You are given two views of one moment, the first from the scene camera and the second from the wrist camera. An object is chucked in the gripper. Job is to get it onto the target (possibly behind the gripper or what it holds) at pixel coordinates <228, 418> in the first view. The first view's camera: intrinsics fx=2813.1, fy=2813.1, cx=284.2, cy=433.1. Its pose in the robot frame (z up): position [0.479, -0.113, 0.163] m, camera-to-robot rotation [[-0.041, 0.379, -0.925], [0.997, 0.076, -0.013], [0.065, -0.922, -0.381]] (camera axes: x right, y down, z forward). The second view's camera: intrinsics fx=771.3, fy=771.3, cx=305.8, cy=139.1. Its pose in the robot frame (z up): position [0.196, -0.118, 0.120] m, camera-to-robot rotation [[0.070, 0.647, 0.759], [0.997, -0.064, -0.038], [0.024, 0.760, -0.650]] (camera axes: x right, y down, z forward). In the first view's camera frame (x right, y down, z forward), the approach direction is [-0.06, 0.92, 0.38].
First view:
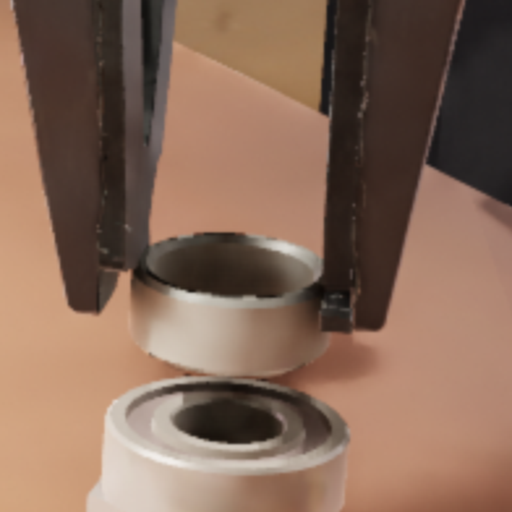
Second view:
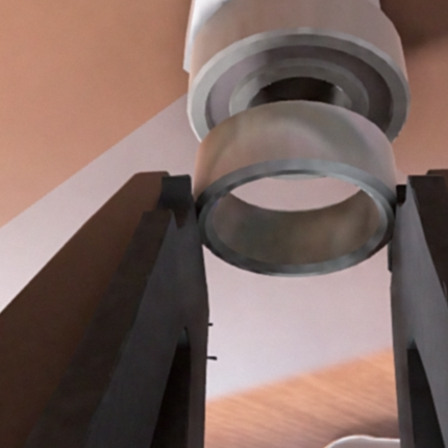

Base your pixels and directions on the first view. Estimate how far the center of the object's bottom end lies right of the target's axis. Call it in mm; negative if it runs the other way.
0
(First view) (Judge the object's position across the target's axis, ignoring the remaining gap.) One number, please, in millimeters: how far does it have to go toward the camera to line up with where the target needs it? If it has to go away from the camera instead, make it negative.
+1 mm
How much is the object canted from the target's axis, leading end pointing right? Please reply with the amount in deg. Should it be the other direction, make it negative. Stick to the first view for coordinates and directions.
0
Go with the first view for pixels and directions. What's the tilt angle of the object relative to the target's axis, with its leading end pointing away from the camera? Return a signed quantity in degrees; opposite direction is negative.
1
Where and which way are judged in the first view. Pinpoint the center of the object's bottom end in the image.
(229, 340)
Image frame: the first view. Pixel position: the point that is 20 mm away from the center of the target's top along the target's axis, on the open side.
(241, 201)
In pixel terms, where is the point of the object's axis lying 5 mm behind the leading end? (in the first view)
(232, 286)
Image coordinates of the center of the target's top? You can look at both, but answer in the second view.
(299, 115)
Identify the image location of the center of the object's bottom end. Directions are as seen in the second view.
(294, 162)
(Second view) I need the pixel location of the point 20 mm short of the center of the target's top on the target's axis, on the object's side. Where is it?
(303, 302)
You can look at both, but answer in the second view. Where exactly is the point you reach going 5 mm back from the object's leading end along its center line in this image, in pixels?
(296, 208)
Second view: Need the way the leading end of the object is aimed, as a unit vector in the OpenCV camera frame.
[-0.03, -0.77, 0.63]
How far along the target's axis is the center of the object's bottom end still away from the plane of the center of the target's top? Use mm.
7 mm
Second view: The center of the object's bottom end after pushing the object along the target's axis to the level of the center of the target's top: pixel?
(293, 106)
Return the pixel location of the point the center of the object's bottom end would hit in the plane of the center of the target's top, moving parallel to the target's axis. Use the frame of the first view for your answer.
(224, 412)
